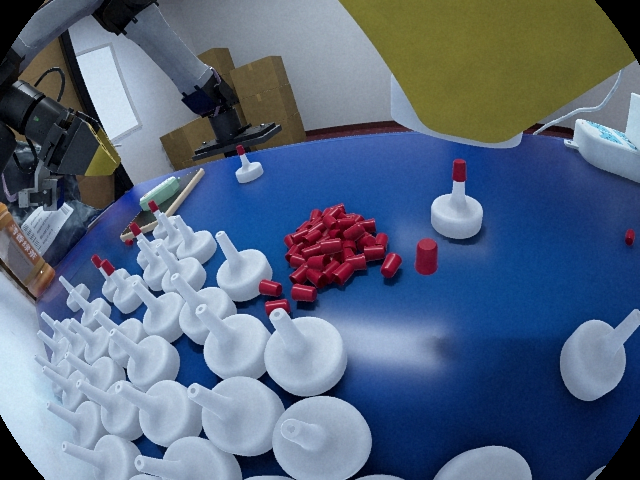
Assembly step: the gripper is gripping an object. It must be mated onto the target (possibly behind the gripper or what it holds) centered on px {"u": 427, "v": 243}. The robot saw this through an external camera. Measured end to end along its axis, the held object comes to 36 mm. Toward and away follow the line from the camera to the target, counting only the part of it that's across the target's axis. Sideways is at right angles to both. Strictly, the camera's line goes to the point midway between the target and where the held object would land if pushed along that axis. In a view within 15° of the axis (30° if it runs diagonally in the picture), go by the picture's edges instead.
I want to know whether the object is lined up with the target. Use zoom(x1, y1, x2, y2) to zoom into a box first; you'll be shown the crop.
zoom(340, 100, 570, 330)
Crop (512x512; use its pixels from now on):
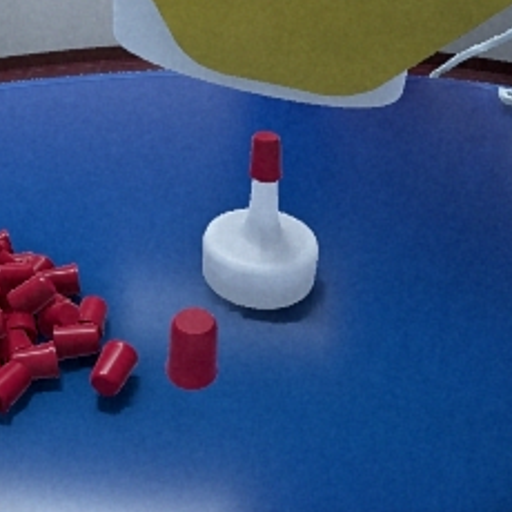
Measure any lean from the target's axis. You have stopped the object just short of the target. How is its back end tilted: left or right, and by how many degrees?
Right, 9°
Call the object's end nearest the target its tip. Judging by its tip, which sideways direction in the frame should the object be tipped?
Right
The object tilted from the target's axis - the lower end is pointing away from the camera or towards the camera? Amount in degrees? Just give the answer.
0°
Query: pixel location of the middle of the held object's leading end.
(259, 48)
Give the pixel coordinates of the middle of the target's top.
(194, 320)
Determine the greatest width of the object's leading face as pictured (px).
294 px
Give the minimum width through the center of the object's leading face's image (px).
73 px
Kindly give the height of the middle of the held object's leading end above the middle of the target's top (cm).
3.91 cm
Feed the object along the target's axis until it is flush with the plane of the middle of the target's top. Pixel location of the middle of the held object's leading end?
(247, 323)
